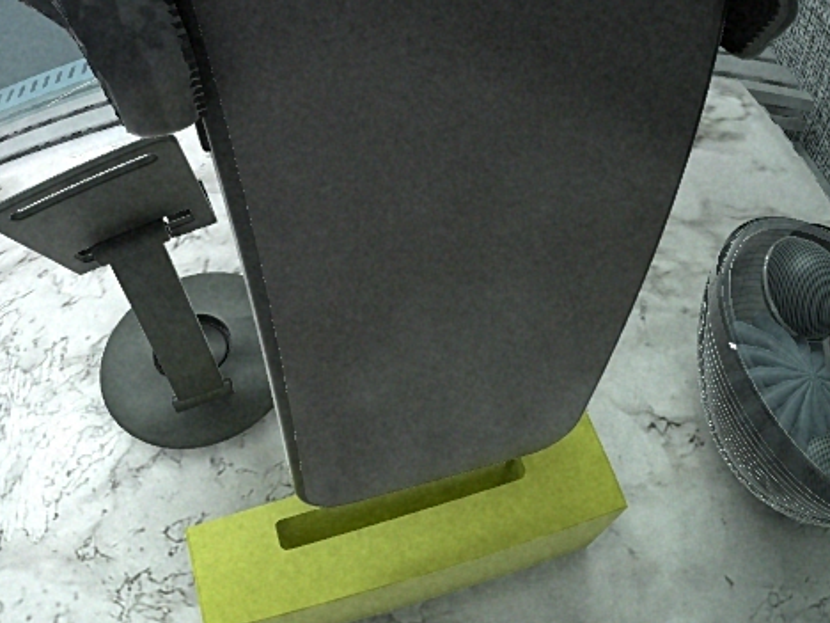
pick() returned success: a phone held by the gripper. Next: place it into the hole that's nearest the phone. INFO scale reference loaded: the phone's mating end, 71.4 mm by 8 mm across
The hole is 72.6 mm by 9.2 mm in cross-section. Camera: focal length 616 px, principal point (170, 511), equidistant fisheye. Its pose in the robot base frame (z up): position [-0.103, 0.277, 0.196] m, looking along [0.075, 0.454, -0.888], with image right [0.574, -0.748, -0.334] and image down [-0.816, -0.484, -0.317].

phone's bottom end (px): (437, 467)
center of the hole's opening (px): (403, 499)
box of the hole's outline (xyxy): [273, 447, 528, 552]
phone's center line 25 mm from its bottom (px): (450, 409)
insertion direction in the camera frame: [0.33, 0.32, 0.89]
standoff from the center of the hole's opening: 22 mm
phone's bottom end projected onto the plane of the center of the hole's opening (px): (432, 498)
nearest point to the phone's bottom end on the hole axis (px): (404, 468)
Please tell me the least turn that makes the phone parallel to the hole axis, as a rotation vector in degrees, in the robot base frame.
[0, -7, 0]
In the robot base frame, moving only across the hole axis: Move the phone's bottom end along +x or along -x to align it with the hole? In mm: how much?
4 mm -x
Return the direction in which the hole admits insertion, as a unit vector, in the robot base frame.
[0.00, 0.00, -1.00]
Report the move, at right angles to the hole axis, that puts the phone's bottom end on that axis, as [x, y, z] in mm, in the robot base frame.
[-4.5, 6.8, 0.0]
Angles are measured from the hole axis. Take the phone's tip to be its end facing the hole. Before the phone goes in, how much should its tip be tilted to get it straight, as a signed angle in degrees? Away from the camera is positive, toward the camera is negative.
+6°
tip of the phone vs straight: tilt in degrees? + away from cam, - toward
-6°
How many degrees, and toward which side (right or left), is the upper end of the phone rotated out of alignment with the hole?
3° to the right
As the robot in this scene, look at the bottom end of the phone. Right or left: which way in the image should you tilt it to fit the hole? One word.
right
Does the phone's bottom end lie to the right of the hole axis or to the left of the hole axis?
right
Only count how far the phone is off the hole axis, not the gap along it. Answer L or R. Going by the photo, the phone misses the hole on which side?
R
